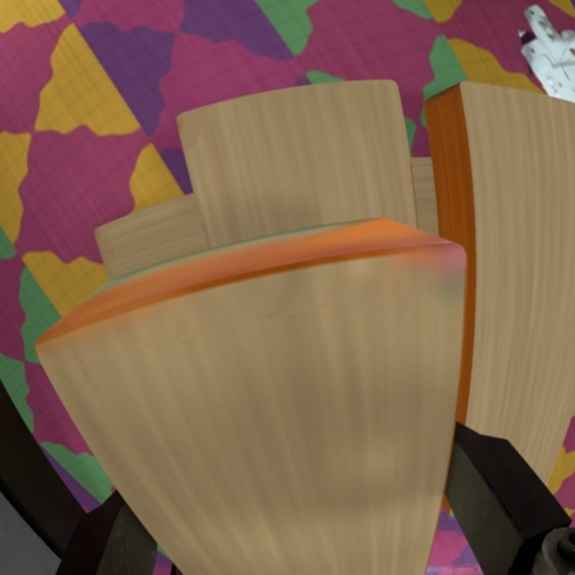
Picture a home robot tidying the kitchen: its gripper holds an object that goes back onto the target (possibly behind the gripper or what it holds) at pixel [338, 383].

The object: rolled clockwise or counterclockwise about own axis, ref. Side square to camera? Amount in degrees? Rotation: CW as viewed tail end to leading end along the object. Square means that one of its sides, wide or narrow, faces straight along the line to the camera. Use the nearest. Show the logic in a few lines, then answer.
Across its leading end, its midline runs from (170, 436) to (400, 391)
Square to the camera, that would run from (166, 426) to (399, 402)
So it's rolled about 6° counterclockwise
=> Counterclockwise, 6°
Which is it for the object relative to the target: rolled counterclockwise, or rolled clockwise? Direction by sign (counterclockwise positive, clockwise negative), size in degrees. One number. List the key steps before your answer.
Across its leading end, its midline runs from (170, 436) to (400, 391)
Matched to the target, that would run from (170, 436) to (400, 390)
So it's rolled about 0°
=> 0
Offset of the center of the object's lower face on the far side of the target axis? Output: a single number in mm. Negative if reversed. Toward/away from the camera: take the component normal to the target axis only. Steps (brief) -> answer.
Leading end at (283, 414), target at (338, 383)
Gap along the axis ≈ 37.6 mm
Pushed straight on, it lands at (282, 360)
Its miss has a component of 30.5 px toward the camera
Scale that way ≈ 2.09 px/mm
Offset = 30.5 / 2.09 = 14.6 mm
=> -14.6
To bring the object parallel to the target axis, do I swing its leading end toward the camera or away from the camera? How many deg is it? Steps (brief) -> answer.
If it were straight, the object would be seen about 35° from end-on
It's seen about 36° from end-on
Its tail end leans 36 - 35 = 1° away from the camera, so its leading end points toward the camera
=> Away, 1°
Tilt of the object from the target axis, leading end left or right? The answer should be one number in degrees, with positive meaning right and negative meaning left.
-3
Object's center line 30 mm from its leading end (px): (290, 483)
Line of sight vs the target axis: 32°
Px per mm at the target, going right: 2.3
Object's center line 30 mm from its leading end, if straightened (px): (283, 482)
